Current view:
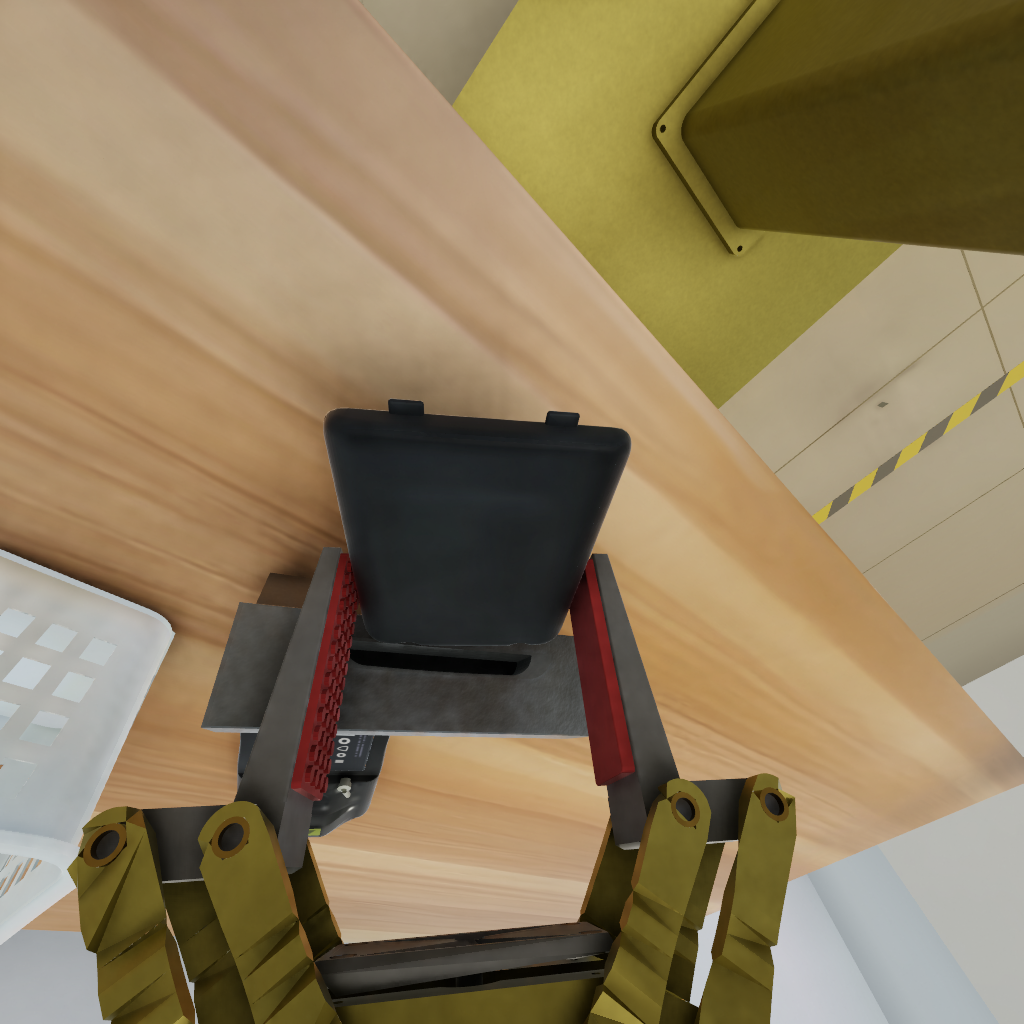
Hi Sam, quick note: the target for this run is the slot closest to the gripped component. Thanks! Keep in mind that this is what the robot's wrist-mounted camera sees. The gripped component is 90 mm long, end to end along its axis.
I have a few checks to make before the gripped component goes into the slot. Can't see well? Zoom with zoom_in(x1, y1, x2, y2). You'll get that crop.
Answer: zoom_in(220, 250, 840, 870)
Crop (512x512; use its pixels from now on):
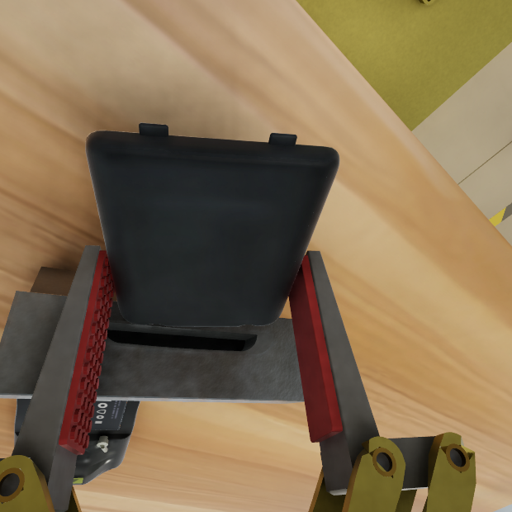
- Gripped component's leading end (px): (202, 321)
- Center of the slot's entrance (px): (184, 338)
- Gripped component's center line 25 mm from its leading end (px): (205, 287)
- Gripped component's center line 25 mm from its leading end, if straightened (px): (221, 305)
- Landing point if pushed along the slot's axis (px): (195, 326)
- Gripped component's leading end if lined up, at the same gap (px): (190, 333)

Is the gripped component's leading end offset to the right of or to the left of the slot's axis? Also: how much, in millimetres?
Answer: 4.6 mm right

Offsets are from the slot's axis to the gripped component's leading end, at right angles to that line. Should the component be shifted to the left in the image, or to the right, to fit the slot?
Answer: It should be shifted to the left.

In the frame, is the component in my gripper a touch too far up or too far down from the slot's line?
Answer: up

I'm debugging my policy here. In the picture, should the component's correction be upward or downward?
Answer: Downward

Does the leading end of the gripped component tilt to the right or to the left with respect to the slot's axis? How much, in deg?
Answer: 14 deg right

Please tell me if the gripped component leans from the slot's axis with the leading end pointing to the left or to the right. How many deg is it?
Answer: 14 deg right

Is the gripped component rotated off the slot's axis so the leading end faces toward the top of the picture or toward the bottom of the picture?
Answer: Down

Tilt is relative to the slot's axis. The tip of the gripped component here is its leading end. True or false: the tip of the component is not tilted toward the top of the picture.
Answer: True
